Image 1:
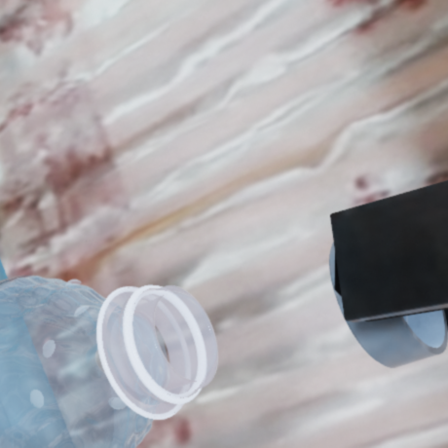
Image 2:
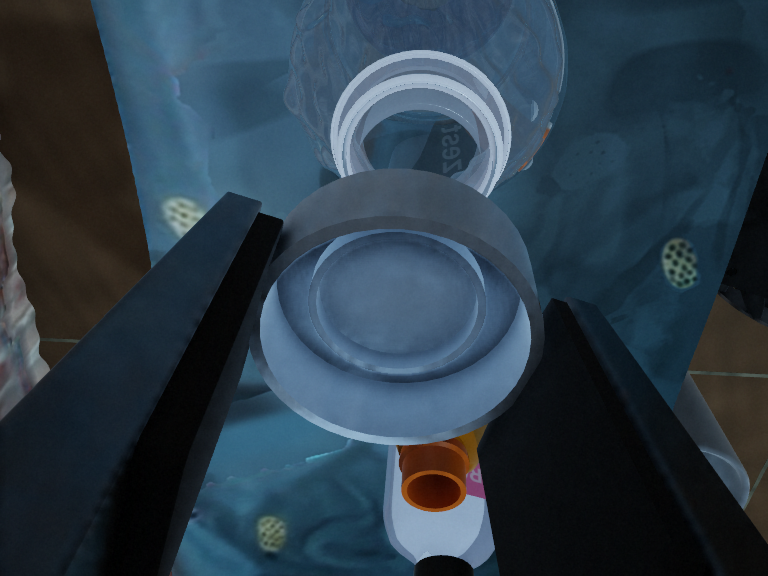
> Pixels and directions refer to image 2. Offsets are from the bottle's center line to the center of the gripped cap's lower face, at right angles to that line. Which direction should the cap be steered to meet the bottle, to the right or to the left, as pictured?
It should be steered to the right.
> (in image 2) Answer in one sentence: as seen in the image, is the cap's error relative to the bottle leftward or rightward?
Its error is leftward.
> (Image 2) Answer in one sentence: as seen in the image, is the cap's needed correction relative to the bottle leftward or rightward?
Its needed correction is rightward.
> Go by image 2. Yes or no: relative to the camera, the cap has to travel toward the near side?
No
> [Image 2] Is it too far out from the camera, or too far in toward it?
Too far in toward the camera, 8 mm.
